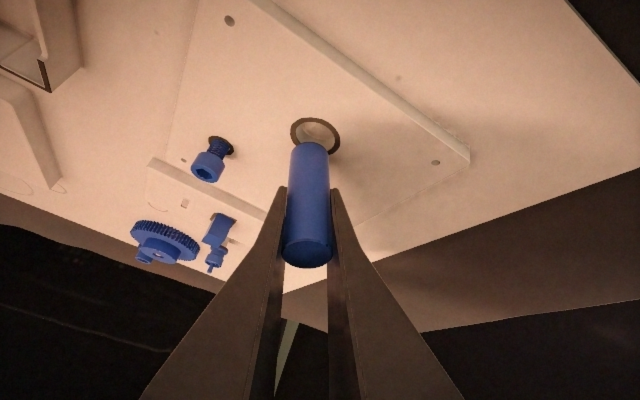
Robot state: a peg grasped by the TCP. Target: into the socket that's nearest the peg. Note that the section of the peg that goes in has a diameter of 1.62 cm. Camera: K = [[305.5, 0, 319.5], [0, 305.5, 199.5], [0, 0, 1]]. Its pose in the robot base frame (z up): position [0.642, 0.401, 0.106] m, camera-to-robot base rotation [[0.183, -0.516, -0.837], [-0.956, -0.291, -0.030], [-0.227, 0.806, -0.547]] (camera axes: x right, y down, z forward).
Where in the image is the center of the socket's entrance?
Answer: [314, 137]
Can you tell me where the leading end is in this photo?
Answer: [309, 156]
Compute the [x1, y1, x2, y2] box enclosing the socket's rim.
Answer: [295, 121, 334, 152]
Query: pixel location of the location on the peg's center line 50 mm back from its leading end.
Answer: [307, 256]
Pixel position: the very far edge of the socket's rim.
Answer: [310, 150]
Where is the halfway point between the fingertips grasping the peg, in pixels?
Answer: [310, 199]
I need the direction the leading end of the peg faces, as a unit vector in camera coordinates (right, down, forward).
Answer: [-0.01, -0.72, 0.70]
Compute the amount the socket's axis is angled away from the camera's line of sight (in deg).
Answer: 46°
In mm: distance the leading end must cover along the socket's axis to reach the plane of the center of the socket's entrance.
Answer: 5.9 mm
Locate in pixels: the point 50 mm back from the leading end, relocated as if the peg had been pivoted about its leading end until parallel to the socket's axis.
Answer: [272, 265]
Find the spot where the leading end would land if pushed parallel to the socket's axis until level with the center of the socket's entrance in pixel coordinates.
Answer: [312, 146]
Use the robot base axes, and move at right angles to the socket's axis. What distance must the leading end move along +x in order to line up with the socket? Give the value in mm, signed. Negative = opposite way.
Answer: 5.7
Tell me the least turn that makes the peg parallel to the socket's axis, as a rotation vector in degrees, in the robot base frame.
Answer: [-11, -13, 0]
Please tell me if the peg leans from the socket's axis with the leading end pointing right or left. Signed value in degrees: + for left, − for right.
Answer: 11
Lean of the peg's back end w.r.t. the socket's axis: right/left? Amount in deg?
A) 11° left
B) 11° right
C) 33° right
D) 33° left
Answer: B
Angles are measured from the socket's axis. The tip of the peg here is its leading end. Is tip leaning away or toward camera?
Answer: away
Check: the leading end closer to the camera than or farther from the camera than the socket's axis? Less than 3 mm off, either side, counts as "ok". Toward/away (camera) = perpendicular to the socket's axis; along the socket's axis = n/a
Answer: farther
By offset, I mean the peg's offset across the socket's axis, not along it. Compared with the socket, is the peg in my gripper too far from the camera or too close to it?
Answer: It's too far from the camera.
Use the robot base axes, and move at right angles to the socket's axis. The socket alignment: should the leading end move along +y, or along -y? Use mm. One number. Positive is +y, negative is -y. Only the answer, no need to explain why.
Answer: 0.1
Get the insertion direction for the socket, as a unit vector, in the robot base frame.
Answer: [0.00, 0.00, -1.00]
